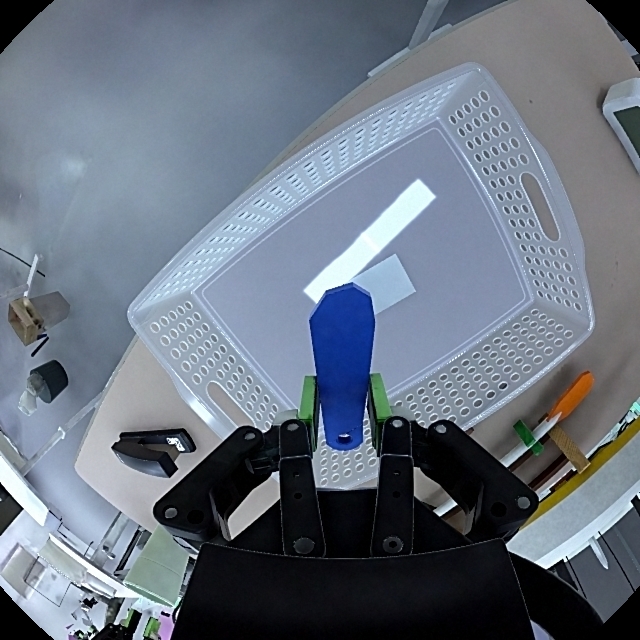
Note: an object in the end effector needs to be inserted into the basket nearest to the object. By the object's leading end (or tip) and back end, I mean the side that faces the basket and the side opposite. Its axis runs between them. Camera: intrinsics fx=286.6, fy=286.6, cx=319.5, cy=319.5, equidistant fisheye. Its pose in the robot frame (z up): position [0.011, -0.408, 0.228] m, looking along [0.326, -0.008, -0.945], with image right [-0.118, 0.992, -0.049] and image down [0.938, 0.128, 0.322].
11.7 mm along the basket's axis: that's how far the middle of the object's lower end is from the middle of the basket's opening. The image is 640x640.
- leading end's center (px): (346, 378)
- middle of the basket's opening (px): (393, 322)
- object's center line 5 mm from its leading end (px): (346, 384)
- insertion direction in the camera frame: [0.05, -0.32, 0.95]
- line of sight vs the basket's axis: 22.4°
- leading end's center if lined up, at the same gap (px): (397, 329)
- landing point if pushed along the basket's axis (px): (345, 368)

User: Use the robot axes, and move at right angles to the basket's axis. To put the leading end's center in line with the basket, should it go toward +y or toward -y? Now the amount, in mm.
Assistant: +y, 22.5 mm

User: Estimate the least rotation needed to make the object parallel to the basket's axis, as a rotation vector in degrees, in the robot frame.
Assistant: [2, -7, 0]

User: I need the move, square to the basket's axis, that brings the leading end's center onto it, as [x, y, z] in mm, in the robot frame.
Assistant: [-32.9, 22.5, 0.0]

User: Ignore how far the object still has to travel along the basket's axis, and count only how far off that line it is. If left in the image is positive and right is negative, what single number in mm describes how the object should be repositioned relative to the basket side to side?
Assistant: -34.0 mm

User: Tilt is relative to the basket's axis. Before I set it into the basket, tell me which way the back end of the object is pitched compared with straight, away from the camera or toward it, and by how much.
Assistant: Away from the camera by 6.8°

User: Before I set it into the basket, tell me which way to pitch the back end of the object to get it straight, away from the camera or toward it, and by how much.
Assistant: Toward the camera by 6.8°

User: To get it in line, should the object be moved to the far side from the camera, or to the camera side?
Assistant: To the camera side, 20.8 mm.

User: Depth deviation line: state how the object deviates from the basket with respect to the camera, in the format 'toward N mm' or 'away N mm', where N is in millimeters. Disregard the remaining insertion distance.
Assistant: away 20.8 mm

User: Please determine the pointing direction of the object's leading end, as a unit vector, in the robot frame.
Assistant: [-0.12, -0.03, -0.99]
